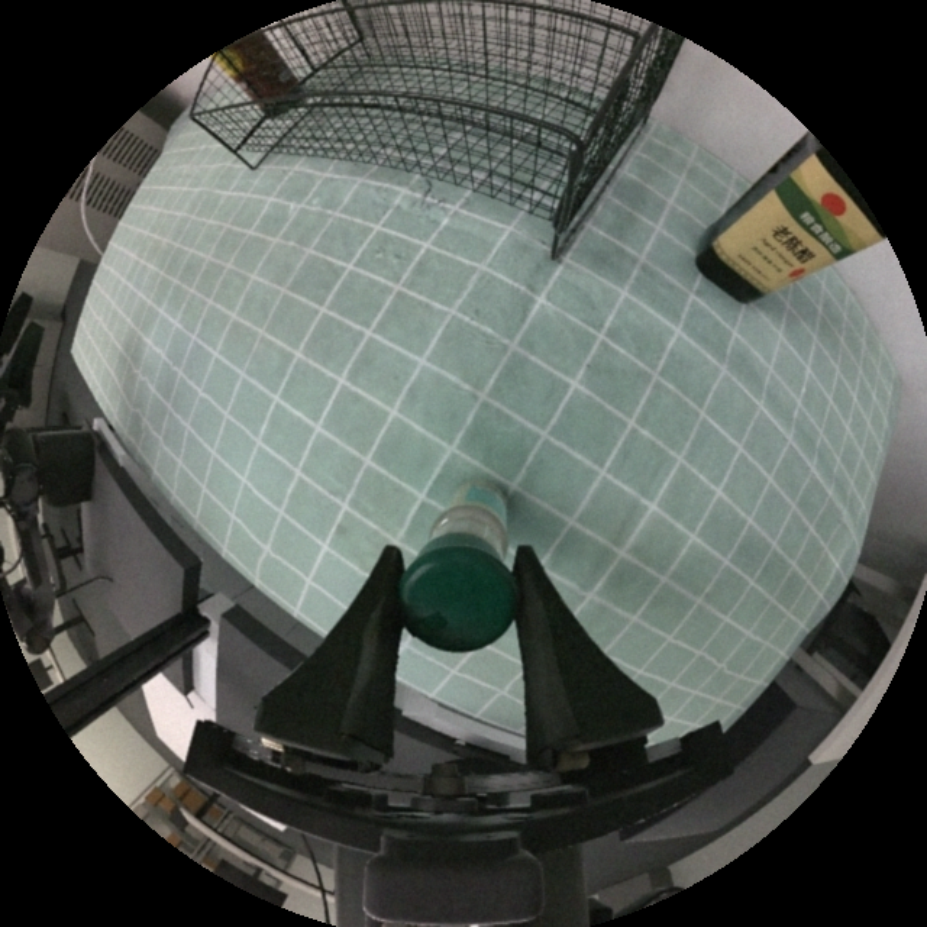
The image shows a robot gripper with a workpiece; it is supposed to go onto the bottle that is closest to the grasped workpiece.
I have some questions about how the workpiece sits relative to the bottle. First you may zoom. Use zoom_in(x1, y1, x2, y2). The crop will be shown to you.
zoom_in(390, 470, 540, 620)
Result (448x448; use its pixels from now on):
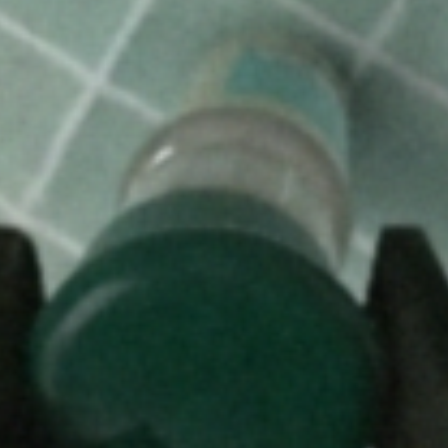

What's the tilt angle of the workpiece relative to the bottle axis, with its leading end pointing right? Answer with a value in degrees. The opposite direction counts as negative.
-5

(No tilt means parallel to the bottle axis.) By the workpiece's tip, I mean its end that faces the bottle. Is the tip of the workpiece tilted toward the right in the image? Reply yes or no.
no

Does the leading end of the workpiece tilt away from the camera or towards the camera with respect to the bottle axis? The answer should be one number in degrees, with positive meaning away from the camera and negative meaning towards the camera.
2

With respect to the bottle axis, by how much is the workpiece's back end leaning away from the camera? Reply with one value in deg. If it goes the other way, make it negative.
-2
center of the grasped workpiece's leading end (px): (205, 317)
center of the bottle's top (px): (214, 288)
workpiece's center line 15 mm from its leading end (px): (200, 375)
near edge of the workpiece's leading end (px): (242, 192)
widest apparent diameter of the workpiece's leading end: 275 px
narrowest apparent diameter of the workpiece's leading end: 244 px
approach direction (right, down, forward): [0.11, -0.10, 0.99]
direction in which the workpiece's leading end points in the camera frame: [0.02, -0.09, 1.00]
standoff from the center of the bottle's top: 8.9 mm
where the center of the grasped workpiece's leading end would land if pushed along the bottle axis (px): (214, 288)
